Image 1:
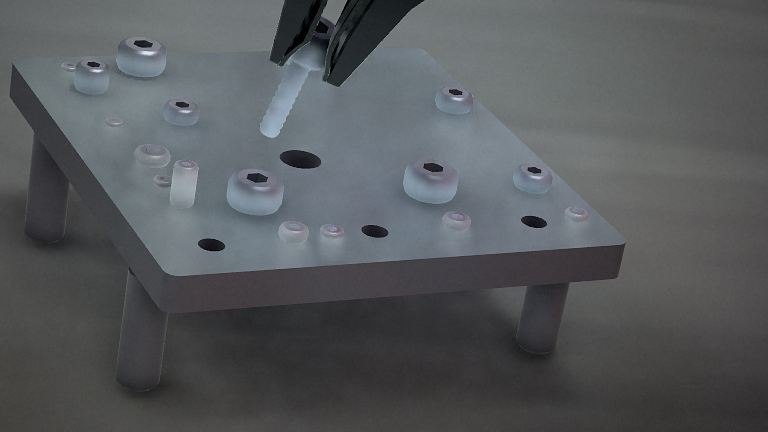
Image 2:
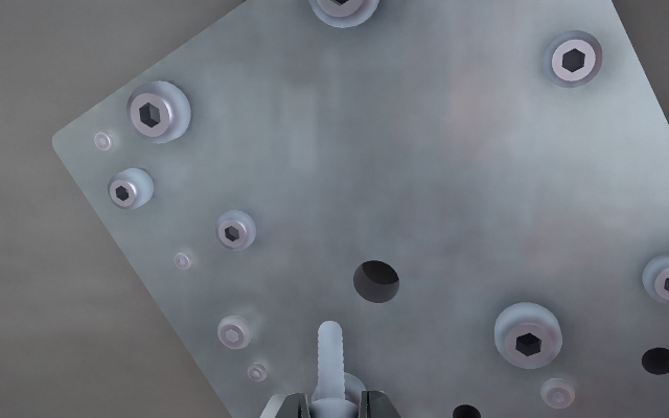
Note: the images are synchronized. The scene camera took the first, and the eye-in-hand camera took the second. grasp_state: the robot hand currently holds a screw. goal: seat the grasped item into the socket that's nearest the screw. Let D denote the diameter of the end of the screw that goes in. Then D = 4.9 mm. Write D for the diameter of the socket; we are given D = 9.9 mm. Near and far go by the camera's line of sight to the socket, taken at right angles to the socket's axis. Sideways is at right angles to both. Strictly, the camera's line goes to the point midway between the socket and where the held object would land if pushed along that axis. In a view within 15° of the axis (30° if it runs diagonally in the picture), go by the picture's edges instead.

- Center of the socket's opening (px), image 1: (300, 159)
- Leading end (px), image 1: (268, 131)
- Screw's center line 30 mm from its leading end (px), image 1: (316, 31)
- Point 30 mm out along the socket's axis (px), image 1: (318, 42)
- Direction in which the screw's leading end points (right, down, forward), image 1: [-0.39, 0.72, 0.57]
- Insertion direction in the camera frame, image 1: [-0.15, 0.89, 0.44]
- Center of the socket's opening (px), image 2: (376, 281)
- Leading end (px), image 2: (330, 329)
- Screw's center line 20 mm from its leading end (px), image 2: (331, 404)
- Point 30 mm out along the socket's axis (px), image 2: (343, 361)
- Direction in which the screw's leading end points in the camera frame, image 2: [-0.02, -0.48, 0.88]
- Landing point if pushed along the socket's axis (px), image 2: (340, 308)
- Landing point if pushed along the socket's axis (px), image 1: (263, 166)
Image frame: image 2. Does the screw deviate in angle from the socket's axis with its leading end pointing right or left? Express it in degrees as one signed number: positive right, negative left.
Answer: -17.8
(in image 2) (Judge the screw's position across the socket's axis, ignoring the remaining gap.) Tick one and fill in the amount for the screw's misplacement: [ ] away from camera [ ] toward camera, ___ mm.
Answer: Away from camera, 10 mm
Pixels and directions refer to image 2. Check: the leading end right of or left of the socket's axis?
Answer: Left
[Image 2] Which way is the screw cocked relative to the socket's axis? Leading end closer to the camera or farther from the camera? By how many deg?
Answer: Closer, 3.7°
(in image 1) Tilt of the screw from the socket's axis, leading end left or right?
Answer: Left
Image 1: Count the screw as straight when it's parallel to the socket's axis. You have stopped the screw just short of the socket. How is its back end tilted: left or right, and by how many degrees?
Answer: Right, 14.4°
